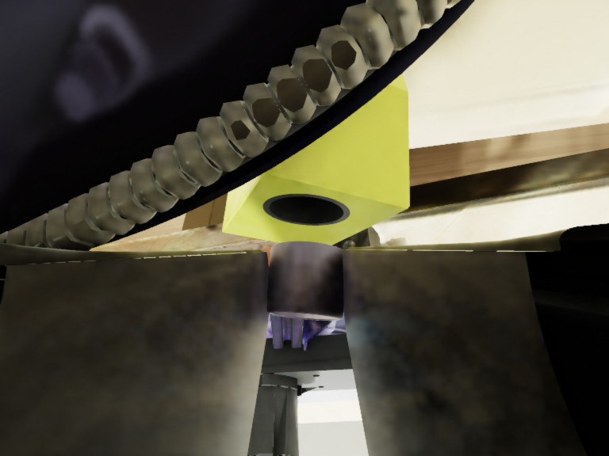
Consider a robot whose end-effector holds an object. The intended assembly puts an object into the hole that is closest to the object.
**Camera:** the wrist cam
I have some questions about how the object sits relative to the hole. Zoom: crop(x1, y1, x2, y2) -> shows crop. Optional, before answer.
crop(190, 150, 420, 380)
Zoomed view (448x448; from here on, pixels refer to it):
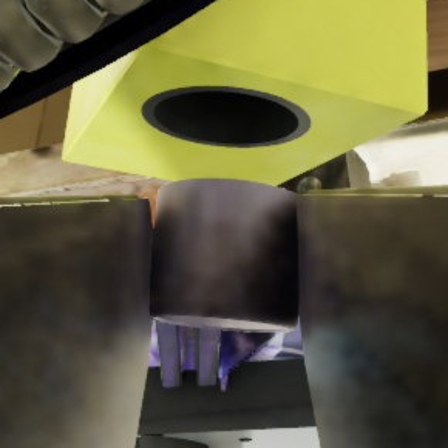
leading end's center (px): (231, 199)
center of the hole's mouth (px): (225, 120)
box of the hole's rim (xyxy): [153, 91, 298, 144]
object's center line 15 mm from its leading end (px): (220, 324)
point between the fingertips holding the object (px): (216, 227)
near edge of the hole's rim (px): (227, 91)
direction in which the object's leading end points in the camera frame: [0.09, -0.94, 0.32]
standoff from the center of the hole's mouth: 11 mm
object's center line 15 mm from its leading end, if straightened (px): (221, 324)
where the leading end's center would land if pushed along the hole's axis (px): (237, 116)
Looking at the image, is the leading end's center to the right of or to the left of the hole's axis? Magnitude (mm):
right, 1 mm
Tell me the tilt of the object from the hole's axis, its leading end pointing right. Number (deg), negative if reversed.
1
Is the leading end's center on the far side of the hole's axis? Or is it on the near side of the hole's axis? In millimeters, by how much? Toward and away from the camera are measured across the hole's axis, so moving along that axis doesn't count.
near side, 2 mm
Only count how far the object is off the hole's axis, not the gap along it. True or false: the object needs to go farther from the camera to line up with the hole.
True
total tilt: 1°
